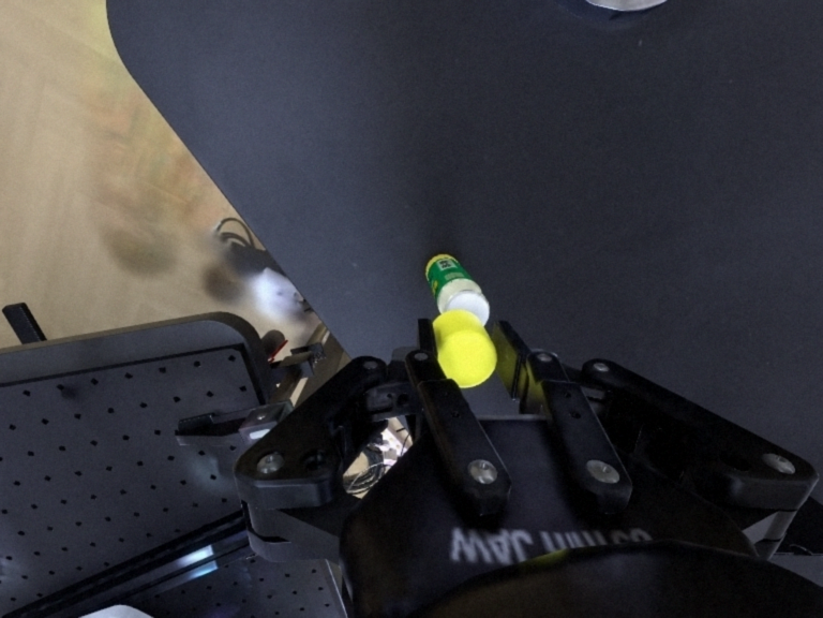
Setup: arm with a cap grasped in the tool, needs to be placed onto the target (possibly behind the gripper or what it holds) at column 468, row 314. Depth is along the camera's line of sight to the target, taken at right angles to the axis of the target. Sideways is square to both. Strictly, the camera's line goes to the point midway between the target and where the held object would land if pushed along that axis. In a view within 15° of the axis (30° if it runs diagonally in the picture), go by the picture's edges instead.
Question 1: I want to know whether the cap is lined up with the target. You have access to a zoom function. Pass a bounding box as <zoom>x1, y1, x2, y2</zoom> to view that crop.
<zoom>370, 260, 500, 390</zoom>
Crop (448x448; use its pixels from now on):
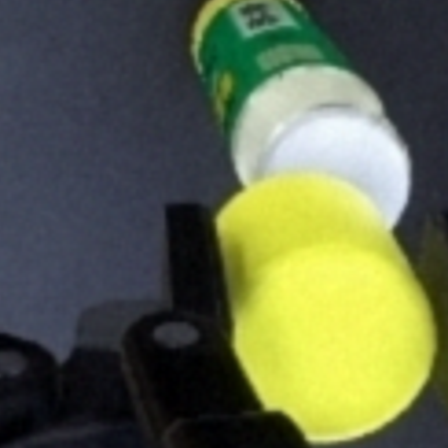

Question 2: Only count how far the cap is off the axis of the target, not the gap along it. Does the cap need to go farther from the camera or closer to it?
Closer to the camera, by 4.0 mm.

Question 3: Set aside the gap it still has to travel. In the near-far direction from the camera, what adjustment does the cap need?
Move it nearer the camera.
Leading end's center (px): [296, 262]
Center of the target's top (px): [338, 188]
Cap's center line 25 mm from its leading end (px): [323, 337]
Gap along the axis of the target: 0.0100 m
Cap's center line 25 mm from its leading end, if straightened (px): [327, 335]
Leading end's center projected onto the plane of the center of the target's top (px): [286, 238]
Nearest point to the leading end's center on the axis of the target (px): [351, 210]
